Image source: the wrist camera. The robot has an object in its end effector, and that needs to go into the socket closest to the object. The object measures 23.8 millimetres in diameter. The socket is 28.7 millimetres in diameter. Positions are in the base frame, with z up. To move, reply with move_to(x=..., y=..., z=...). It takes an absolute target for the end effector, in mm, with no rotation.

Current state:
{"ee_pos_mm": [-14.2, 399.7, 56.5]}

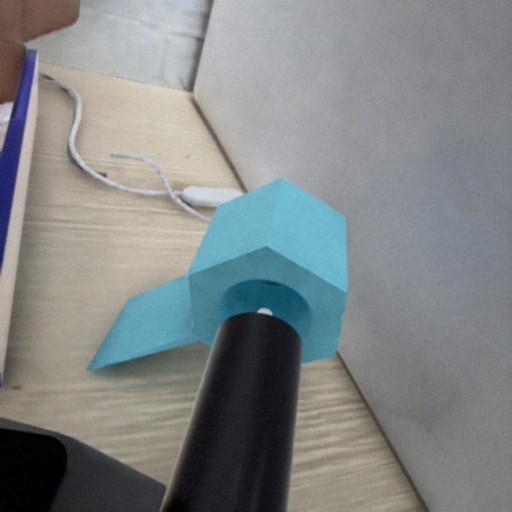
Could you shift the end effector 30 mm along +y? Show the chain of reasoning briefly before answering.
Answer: Now at [-14.2, 399.7, 56.5]
Move by [0.0, 30.0, 0.0]
x: -14.2 + 0.0 = -14.2
y: 399.7 + 30.0 = 429.7
z: 56.5 + 0.0 = 56.5
So: move_to(x=-14.2, y=429.7, z=56.5)
